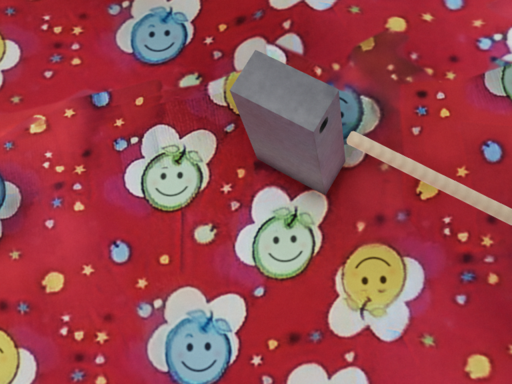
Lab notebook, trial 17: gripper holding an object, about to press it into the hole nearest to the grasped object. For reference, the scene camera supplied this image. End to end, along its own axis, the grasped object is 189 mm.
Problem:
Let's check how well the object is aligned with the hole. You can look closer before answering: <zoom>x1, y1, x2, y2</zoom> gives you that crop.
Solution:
<zoom>290, 50, 430, 190</zoom>
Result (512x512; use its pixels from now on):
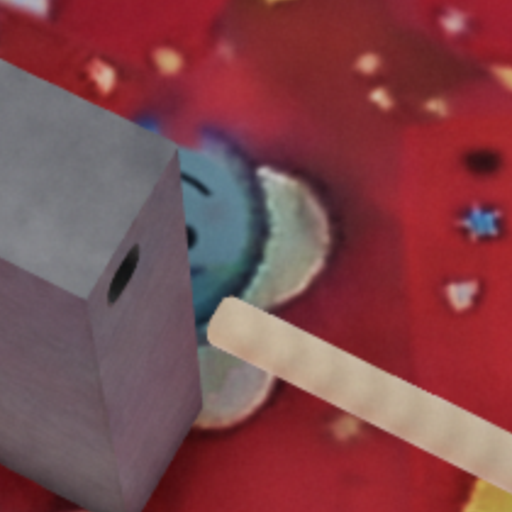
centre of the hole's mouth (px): (123,274)
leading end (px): (216,317)
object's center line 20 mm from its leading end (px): (404,410)
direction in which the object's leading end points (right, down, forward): [-0.85, -0.46, 0.26]
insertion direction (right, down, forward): [-0.85, -0.45, 0.27]
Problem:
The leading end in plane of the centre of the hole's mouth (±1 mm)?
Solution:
no
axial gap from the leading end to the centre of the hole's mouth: 9.4 mm
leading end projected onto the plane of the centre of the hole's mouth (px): (130,274)
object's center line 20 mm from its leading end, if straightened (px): (404,410)
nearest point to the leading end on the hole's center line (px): (210,317)
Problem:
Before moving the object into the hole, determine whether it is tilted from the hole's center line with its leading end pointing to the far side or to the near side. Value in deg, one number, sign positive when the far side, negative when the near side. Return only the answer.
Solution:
-0.8
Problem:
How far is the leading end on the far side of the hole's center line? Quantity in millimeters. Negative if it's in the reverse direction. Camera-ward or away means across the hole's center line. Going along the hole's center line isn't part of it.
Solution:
2.5
